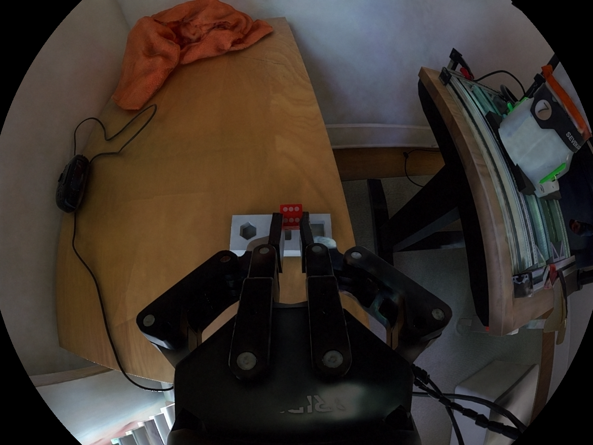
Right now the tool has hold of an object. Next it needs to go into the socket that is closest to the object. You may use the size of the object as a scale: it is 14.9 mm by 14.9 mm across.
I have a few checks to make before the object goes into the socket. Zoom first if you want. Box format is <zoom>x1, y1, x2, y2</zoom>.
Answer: <zoom>240, 190, 340, 290</zoom>
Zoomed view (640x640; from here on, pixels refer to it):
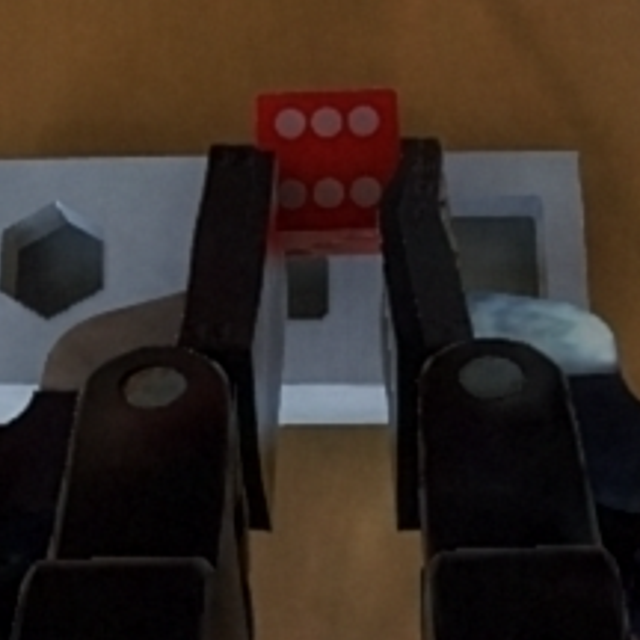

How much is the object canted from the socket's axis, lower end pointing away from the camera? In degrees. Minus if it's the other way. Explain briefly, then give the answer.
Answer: If it were straight, the object would be seen about 20° from end-on
It's seen about 14° from end-on
Its upper end leans 20 - 14 = 6° towards the camera, so its lower end points away from the camera
Final answer: 6

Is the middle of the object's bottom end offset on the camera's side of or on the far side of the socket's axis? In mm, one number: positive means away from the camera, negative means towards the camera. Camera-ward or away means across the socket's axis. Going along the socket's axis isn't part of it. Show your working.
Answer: Lower end at (333, 192), socket at (264, 257)
Gap along the axis ≈ 27.2 mm
Pushed straight in, it lands at (339, 261)
Its miss has a component of 17.4 px towards the camera
Scale that way ≈ 7.25 px/mm
Offset = 17.4 / 7.25 = 2.4 mm
Final answer: -2.4
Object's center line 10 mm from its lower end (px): (329, 169)
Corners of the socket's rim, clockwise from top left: (203, 198), (327, 197), (328, 318), (200, 319)
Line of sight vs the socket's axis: 17°
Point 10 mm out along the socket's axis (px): (258, 234)
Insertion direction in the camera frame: [0.01, 0.32, 0.95]
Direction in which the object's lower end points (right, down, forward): [0.02, 0.23, 0.97]
